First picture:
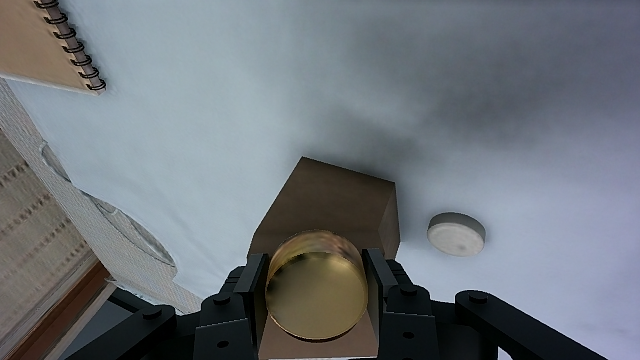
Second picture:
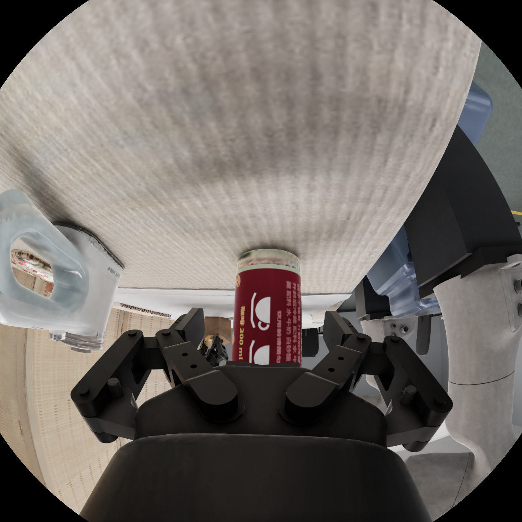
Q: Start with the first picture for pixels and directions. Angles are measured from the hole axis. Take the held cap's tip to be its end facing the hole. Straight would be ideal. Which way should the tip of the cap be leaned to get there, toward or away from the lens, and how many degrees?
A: Toward the lens, 3°
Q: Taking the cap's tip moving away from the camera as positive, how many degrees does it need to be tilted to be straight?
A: -3°
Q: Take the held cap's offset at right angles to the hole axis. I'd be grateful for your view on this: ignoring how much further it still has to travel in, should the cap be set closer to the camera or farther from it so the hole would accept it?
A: farther
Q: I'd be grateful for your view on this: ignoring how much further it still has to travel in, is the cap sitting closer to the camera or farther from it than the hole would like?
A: closer
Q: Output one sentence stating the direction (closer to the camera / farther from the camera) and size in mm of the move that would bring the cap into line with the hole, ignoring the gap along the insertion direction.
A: Move it 25.2 mm farther from the camera.
